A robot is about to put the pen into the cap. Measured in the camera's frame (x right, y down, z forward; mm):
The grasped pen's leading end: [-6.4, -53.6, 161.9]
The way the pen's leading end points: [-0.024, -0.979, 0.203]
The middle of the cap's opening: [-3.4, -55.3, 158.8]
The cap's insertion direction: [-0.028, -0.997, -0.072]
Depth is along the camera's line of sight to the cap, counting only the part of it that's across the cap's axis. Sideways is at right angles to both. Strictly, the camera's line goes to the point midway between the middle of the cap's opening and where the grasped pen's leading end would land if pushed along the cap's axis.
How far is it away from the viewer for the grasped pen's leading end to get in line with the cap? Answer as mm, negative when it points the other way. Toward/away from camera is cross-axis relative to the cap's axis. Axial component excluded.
-3
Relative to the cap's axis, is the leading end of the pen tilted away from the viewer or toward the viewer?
Away
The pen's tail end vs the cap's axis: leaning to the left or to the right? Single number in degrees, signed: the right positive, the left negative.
0
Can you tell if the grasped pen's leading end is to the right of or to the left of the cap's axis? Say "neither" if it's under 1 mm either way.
Left
